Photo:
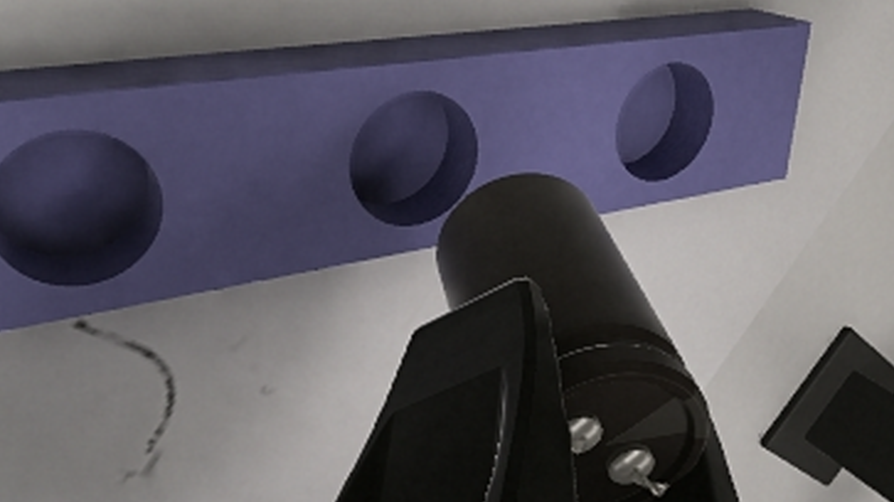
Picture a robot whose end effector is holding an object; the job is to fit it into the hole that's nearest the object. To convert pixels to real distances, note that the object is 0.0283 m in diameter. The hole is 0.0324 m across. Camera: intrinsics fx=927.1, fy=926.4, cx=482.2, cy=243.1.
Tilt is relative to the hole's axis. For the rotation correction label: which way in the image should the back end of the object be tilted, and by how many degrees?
Right, 17°

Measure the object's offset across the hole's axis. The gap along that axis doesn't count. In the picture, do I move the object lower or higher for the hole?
Move it lower in the picture.

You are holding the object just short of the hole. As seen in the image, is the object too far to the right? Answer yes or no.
No

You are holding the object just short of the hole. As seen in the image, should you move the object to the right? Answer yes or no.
Yes

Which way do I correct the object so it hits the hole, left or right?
right

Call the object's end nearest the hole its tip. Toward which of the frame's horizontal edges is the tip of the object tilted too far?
Toward the top edge

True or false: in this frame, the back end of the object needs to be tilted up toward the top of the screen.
True

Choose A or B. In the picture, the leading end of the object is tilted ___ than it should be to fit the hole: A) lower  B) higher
B
